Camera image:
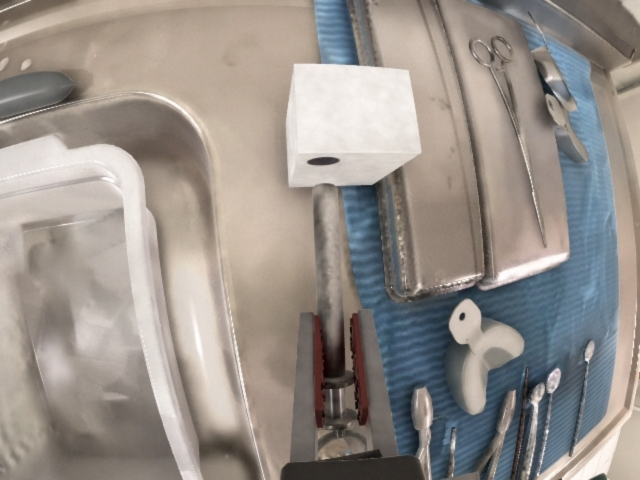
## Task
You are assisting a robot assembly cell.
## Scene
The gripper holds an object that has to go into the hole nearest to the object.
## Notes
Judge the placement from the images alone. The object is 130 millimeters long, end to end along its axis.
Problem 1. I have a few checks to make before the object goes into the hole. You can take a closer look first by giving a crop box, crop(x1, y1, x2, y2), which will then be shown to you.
crop(230, 130, 380, 280)
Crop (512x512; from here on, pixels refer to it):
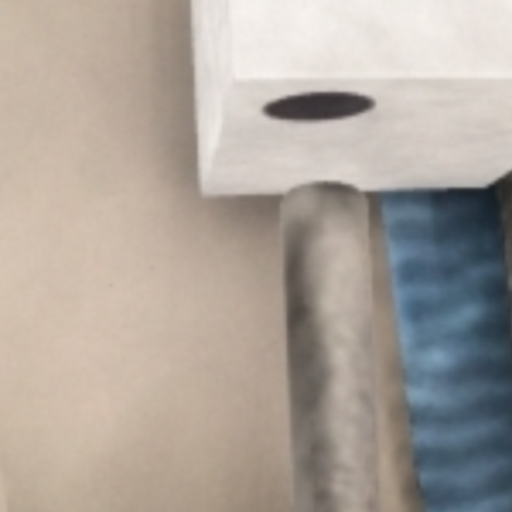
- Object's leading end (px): (322, 188)
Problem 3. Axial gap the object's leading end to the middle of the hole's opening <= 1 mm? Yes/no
No
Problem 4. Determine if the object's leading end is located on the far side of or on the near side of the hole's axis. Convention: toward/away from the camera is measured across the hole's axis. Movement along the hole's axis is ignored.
Far side
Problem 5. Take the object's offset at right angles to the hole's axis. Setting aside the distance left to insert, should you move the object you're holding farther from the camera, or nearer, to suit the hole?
Nearer
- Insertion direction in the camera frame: [-0.07, -1.00, 0.03]
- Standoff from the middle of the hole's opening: 7.6 mm
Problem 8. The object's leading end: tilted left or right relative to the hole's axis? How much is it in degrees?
0.4° right
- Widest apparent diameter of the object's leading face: 85 px
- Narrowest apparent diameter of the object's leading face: 23 px
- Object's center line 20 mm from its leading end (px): (332, 358)
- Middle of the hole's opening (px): (318, 107)
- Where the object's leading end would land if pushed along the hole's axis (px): (318, 125)
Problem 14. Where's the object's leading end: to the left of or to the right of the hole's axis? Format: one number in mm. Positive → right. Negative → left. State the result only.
-0.2
